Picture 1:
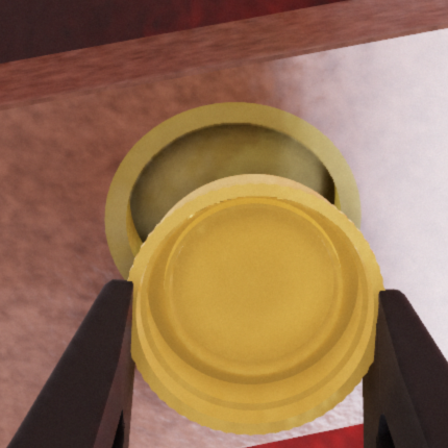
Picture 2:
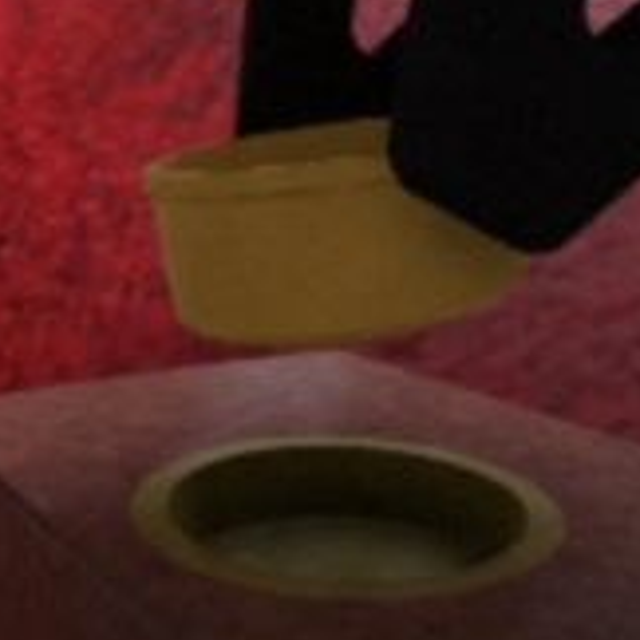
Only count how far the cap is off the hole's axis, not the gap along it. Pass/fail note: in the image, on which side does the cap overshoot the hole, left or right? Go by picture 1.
Right
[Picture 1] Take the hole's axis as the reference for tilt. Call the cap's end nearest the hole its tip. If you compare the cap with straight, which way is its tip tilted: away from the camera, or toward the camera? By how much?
Away from the camera, 14 degrees
